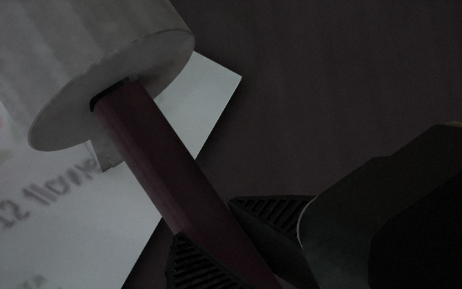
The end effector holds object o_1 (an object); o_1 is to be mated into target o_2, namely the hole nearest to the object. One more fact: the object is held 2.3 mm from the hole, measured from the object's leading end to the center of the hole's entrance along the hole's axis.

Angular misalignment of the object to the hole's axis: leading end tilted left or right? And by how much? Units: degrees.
0°
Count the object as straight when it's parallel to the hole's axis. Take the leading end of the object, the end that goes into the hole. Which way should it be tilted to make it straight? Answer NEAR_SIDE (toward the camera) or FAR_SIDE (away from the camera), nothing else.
FAR_SIDE
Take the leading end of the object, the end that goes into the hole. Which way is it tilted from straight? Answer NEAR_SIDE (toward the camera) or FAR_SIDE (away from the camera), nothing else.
NEAR_SIDE
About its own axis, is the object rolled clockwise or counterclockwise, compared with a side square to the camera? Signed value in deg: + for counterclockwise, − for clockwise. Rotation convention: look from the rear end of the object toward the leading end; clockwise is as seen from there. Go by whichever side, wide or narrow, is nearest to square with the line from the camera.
-20
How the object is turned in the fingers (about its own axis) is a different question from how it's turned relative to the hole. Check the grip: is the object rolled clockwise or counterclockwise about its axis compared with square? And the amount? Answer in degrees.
6° clockwise
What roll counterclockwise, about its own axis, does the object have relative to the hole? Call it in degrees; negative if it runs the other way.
-9
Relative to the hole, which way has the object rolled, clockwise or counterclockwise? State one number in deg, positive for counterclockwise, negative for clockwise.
-9
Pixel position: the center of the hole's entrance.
(113, 92)
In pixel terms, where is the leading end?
(116, 97)
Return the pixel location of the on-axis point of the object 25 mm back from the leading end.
(151, 148)
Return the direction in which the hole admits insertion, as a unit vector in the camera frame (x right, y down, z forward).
[-0.56, -0.79, 0.24]
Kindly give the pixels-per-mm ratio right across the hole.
2.6
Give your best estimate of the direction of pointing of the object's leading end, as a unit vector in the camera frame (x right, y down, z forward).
[-0.56, -0.80, 0.21]
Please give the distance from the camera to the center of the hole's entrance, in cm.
50.2 cm
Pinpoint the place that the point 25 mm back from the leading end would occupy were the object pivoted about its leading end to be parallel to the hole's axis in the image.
(151, 148)
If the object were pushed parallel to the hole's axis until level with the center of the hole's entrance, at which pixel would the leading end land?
(113, 92)
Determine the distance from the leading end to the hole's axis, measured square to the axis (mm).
0.6
